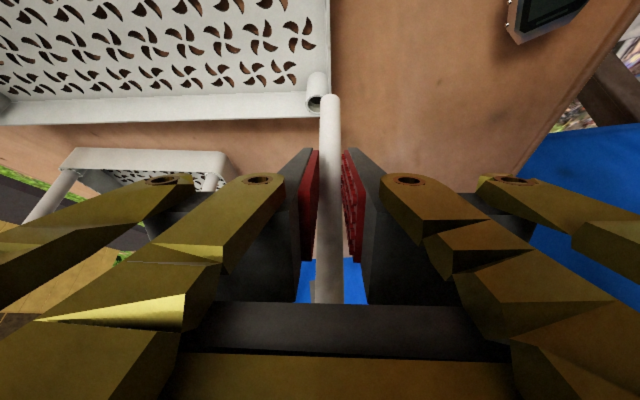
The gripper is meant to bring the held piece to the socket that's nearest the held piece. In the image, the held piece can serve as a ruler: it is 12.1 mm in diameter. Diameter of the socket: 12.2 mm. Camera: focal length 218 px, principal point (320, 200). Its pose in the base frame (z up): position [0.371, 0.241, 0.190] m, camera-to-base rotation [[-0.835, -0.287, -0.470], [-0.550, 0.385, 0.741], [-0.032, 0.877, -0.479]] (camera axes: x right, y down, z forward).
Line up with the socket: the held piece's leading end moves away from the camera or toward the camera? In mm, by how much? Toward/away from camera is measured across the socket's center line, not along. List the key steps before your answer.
Leading end at (330, 101), socket at (317, 105)
Gap along the axis ≈ 8.5 mm
Pushed straight in, it lands at (330, 92)
Its miss has a component of 12.9 px toward the camera
Scale that way ≈ 1.36 px/mm
Offset = 12.9 / 1.36 = 9.5 mm
Answer: 9.5 mm away

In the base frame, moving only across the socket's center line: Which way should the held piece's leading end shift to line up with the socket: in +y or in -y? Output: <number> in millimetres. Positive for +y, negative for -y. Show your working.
Move right ≈ -8.3 mm, along [-0.85, -0.53, 0.00]
Move away from the camera ≈ 9.5 mm, along [-0.53, 0.85, 0.00]
y: -8.3 × -0.53 + 9.5 × 0.85 = 12.5 mm
Answer: 12.5

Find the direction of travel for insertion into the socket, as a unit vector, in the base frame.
[0.00, 0.00, -1.00]

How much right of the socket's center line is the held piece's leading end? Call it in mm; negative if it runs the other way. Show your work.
Leading end at (330, 101), socket at (317, 105)
Gap along the axis ≈ 8.5 mm
Pushed straight in, it lands at (330, 92)
Its miss has a component of 12.7 px right
Scale that way ≈ 1.53 px/mm
Offset = 12.7 / 1.53 = 8.3 mm
Answer: 8.3

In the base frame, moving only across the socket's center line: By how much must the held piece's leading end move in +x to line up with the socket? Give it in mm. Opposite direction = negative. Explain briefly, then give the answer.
Move right ≈ -8.3 mm, along [-0.85, -0.53, 0.00]
Move away from the camera ≈ 9.5 mm, along [-0.53, 0.85, 0.00]
x: -8.3 × -0.85 + 9.5 × -0.53 = 2.0 mm
Answer: 2.0

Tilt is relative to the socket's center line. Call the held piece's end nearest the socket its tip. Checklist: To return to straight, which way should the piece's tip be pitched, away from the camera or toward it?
The tip should be pitched 6° away from the camera.

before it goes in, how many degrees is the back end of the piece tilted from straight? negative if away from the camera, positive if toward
-6°

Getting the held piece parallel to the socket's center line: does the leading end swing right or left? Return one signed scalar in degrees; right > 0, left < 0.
1

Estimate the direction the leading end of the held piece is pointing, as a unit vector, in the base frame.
[0.06, -0.08, -1.00]
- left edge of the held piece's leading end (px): (320, 101)
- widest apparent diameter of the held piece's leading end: 20 px
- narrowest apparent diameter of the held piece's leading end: 16 px
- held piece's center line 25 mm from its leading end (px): (330, 134)
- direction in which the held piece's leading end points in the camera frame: [0.02, -0.92, 0.39]
